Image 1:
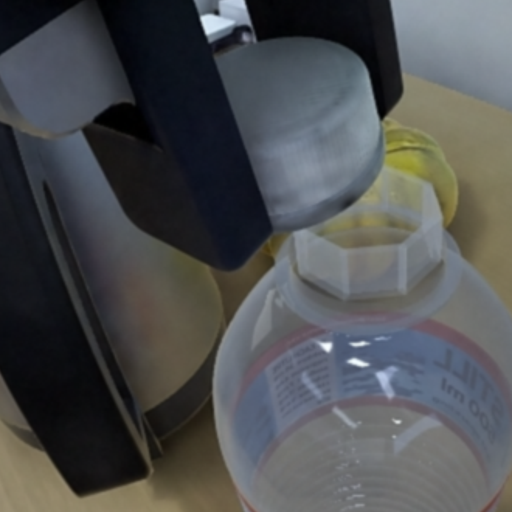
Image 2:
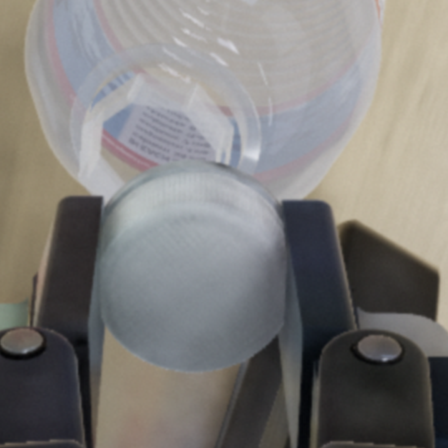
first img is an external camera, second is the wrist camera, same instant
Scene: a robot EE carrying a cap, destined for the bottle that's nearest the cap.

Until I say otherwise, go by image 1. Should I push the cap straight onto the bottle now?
No. Tilt the cap's tail end 6° right and 8° to the far side, pivoting on its leading end. Move the cap 11.3 mm right and 1.3 mm to the far side. Then slide it straight on.
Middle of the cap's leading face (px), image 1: (283, 160)
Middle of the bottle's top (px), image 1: (365, 206)
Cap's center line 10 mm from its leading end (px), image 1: (265, 102)
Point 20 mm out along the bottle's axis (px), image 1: (358, 84)
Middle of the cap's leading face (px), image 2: (192, 248)
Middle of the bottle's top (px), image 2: (151, 165)
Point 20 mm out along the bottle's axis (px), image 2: (122, 227)
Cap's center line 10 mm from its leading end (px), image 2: (194, 283)
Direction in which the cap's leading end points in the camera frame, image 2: [0.01, -0.42, 0.91]
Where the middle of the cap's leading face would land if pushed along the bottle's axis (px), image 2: (203, 215)
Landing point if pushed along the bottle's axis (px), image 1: (291, 218)
